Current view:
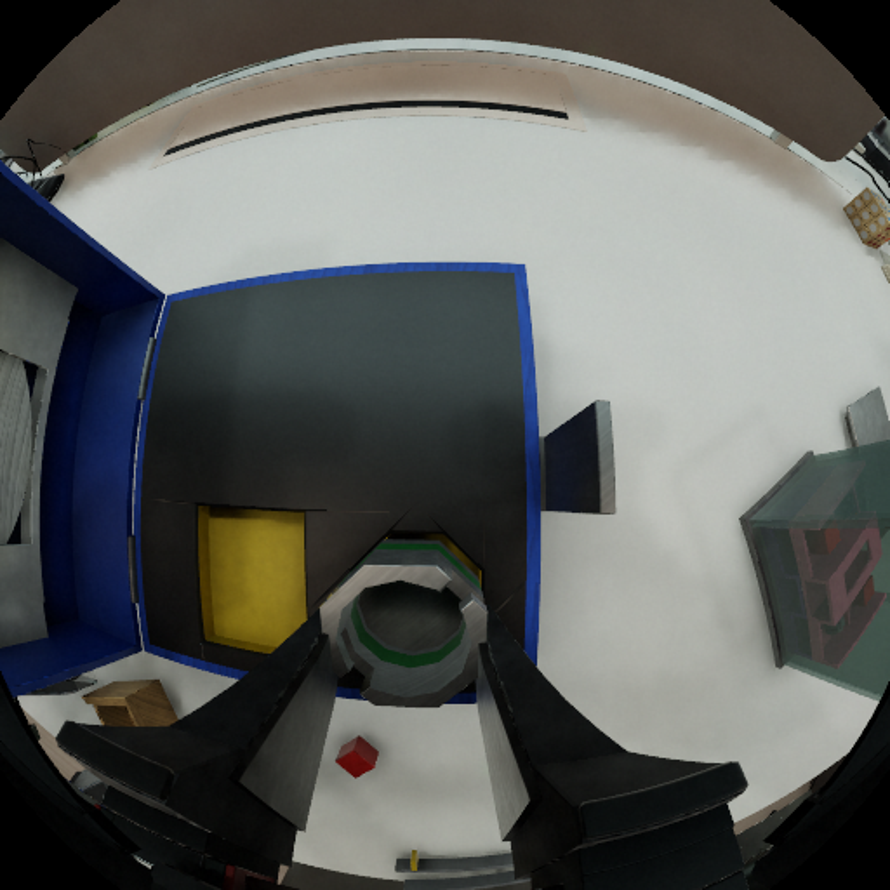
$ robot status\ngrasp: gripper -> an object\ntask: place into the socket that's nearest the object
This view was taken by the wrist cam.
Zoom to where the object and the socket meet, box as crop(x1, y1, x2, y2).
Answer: crop(290, 460, 560, 730)
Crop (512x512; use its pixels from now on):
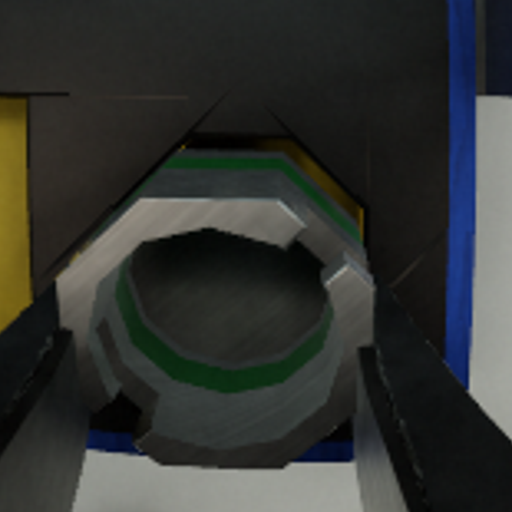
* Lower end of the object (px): (232, 267)
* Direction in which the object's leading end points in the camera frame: [0.00, 0.04, 1.00]
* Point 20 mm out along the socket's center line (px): (228, 292)
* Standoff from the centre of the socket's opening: 6.0 mm
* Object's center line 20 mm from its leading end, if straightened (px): (220, 302)
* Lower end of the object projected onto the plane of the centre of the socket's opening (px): (235, 259)
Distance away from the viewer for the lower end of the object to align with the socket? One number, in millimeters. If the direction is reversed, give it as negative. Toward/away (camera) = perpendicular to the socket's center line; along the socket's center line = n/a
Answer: 0.0
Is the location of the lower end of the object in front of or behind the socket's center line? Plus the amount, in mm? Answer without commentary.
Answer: 0.0 mm
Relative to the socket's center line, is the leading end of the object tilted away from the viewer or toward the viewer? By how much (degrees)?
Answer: 6° toward
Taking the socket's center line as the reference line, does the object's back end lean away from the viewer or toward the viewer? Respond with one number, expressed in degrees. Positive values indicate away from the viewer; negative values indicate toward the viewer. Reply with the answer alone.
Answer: 6
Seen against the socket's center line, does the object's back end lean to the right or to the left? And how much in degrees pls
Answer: 2° right
